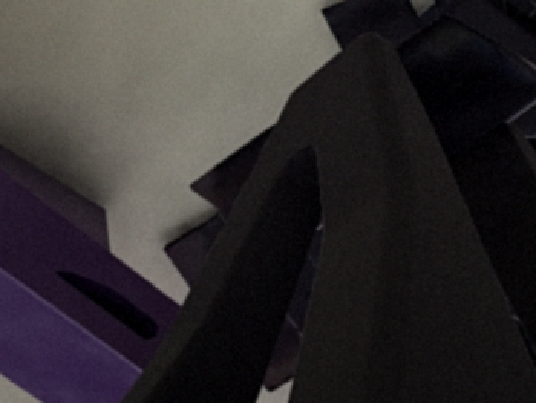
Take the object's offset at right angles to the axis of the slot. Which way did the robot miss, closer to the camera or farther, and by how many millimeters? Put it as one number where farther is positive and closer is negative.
-3 mm
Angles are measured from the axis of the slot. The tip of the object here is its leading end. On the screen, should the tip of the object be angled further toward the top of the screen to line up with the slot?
No
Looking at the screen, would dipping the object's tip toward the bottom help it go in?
Yes
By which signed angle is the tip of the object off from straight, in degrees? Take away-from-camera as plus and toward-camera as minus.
+3.4°
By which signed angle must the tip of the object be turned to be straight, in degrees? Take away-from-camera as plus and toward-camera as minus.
-3.4°
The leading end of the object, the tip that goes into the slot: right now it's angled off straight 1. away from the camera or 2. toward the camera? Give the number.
1
